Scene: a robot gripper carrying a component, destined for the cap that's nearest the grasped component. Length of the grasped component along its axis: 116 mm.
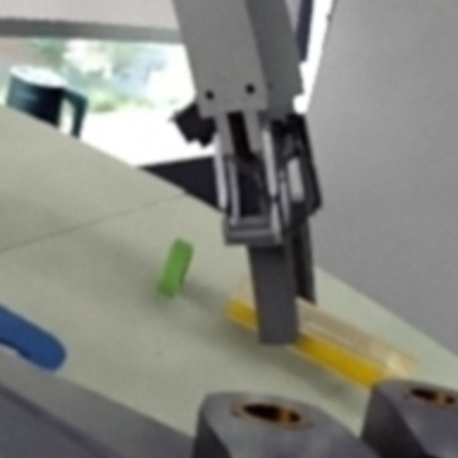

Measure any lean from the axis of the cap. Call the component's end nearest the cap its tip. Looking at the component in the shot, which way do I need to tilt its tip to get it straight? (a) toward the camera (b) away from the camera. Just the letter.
a
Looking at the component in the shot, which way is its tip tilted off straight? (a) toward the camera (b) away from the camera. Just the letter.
b
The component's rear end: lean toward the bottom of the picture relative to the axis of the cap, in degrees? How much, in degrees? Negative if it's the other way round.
0
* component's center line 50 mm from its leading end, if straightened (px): x=311, y=332
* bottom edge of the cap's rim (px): x=175, y=295
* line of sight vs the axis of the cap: 86°
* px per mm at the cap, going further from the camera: 0.1
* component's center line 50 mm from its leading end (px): x=311, y=331
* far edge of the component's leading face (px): x=241, y=296
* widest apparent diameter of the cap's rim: 48 px
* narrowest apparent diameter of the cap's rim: 3 px
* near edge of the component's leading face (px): x=232, y=292
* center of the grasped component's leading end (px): x=237, y=294
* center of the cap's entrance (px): x=184, y=272
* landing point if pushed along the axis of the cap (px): x=185, y=269
